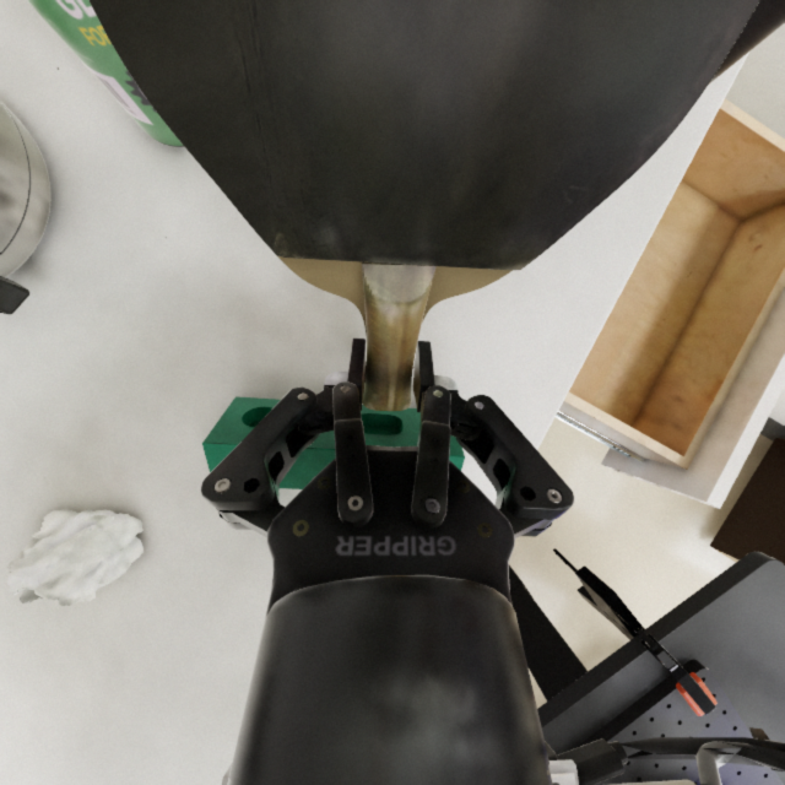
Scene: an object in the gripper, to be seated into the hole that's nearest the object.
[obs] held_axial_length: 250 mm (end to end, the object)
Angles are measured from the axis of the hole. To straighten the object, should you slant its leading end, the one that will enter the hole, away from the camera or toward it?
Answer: toward

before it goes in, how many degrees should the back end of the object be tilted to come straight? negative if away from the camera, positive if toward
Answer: -23°

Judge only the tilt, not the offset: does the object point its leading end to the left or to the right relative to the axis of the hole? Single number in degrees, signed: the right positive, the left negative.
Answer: 0
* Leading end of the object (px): [385, 398]
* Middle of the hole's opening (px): [378, 423]
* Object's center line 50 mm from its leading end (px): [391, 344]
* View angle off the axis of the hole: 53°
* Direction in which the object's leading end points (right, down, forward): [-0.08, 0.58, 0.81]
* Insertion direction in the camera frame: [-0.10, 0.85, 0.52]
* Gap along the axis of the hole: 20.7 mm
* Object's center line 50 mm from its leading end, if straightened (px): [393, 324]
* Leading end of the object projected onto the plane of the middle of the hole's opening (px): [382, 423]
